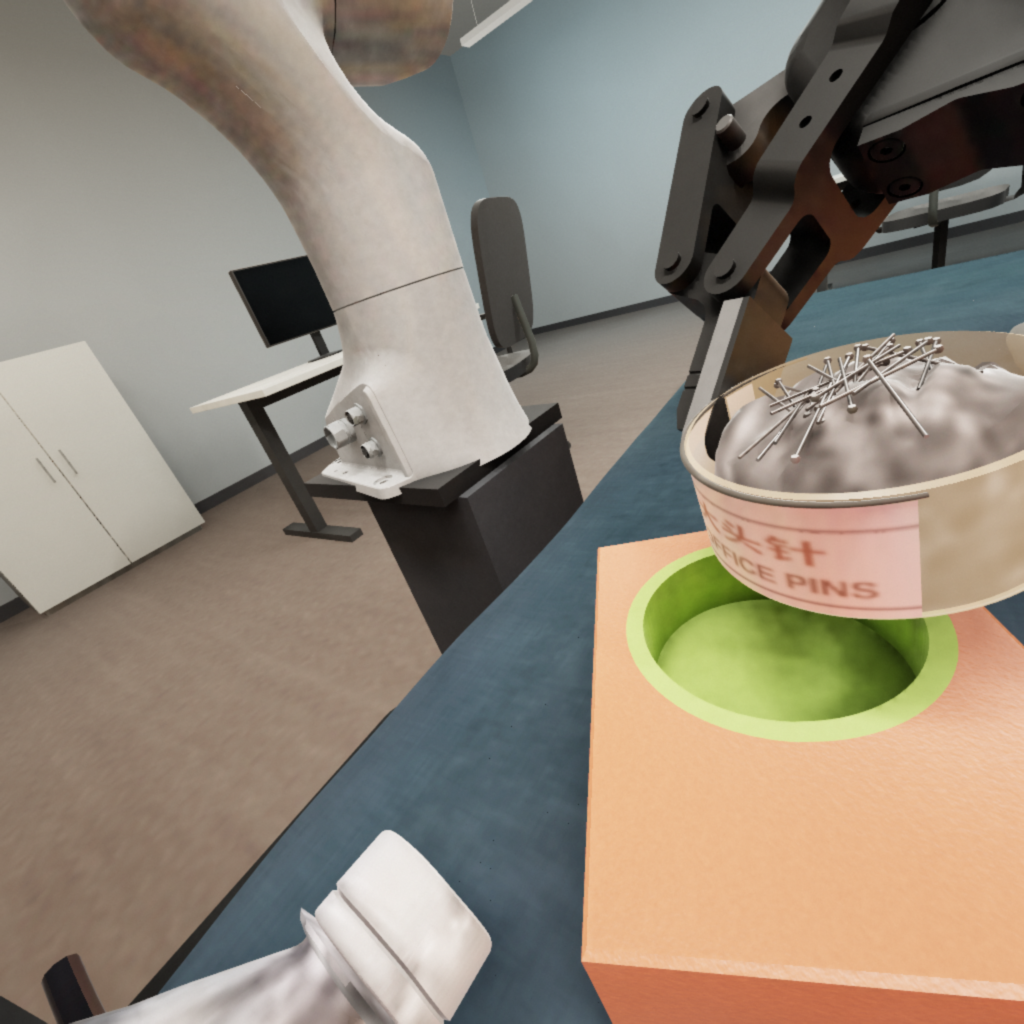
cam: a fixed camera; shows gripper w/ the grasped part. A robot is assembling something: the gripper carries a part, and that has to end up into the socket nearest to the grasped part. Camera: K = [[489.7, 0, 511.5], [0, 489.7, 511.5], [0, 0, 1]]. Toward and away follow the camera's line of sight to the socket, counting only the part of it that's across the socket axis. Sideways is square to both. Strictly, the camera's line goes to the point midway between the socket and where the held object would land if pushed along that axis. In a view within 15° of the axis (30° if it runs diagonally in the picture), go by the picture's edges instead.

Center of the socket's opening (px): [768, 616]
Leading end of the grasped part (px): [861, 513]
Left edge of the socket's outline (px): [645, 608]
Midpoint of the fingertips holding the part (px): [863, 467]
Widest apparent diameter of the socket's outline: 286 px
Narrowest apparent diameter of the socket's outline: 172 px
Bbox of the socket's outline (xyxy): [643, 546, 928, 721]
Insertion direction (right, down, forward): [0.30, 0.85, 0.43]
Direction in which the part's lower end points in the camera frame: [0.40, 0.80, 0.45]
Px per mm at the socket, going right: 4.5
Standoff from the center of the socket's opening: 30.3 mm
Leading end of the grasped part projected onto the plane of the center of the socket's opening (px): [860, 626]
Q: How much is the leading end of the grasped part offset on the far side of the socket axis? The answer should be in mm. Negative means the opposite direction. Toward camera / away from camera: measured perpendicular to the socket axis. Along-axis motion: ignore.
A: -1.4
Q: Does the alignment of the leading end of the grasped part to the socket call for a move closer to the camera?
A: No
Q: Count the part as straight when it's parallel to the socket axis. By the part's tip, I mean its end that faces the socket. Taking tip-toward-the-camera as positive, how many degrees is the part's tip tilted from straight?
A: -5 degrees
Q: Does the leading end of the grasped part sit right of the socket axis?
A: Yes
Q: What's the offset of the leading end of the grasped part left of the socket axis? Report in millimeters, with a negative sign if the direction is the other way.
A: -18.8
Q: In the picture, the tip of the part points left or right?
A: right
